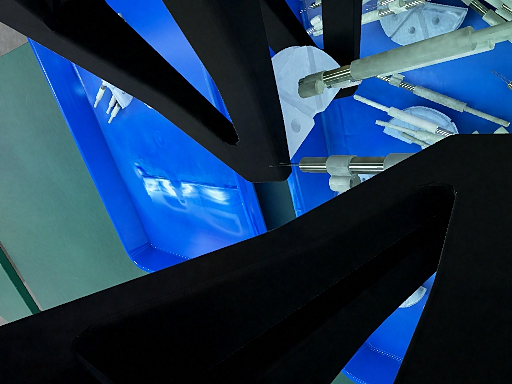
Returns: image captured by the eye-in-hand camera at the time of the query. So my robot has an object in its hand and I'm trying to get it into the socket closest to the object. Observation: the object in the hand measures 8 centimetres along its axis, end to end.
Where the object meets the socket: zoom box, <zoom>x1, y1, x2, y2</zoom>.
<zoom>220, 100, 390, 270</zoom>
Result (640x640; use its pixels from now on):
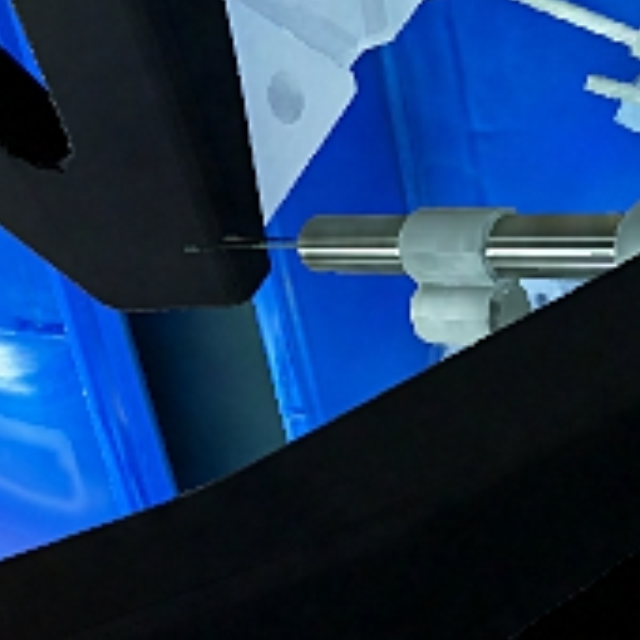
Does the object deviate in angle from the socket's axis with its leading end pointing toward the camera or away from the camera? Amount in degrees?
Away, 6.8°
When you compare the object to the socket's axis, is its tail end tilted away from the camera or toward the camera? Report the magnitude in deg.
Toward, 6.8°
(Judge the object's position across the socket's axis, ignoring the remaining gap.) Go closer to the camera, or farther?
Farther.
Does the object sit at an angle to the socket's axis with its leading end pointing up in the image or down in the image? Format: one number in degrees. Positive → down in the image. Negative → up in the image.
-4.0
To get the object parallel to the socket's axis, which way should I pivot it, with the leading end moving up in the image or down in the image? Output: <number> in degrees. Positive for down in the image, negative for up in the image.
4.0
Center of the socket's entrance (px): (283, 98)
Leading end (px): (196, 242)
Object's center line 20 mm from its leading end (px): (432, 246)
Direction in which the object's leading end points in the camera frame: [-0.61, -0.06, 0.79]
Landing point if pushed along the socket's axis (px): (194, 243)
